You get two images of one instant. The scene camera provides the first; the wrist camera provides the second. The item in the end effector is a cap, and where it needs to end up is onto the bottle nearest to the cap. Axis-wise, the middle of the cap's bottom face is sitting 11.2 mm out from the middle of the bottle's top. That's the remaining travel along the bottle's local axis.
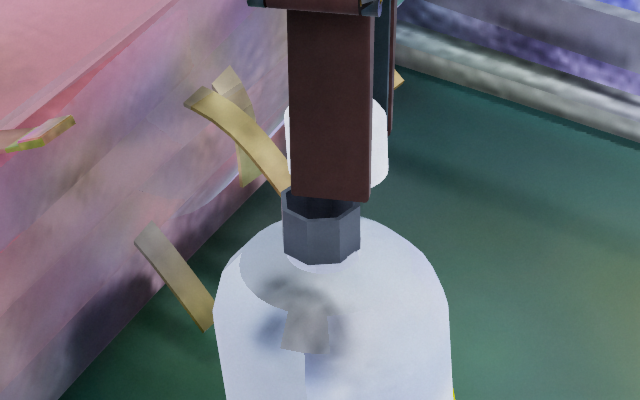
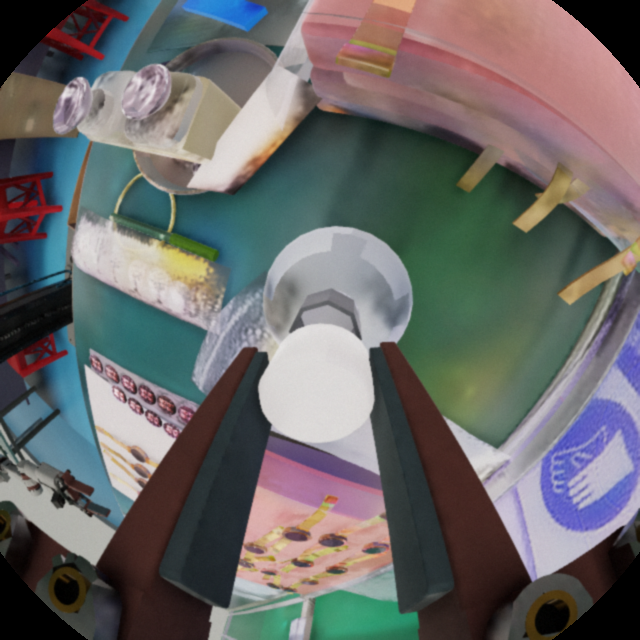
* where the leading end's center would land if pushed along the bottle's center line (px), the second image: (325, 350)
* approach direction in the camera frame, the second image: [0.11, -0.35, 0.93]
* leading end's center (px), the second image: (321, 367)
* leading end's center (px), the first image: (338, 167)
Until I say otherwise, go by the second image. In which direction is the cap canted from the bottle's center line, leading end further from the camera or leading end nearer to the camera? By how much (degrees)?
0°
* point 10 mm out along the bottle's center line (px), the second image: (322, 349)
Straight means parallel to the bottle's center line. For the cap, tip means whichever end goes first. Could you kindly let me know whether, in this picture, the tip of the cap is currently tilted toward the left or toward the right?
The tip is tilted toward the left.
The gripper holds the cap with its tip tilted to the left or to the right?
The tip is tilted to the left.
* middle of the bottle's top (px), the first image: (319, 198)
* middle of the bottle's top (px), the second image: (325, 335)
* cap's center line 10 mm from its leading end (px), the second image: (320, 388)
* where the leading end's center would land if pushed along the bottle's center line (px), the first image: (338, 200)
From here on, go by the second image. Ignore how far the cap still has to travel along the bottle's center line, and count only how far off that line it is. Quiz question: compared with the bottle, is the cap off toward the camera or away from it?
Away from it
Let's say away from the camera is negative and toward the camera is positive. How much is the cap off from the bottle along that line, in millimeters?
-5.3 mm
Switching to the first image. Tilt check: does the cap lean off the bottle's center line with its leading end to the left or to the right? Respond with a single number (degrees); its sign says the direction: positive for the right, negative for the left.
-2
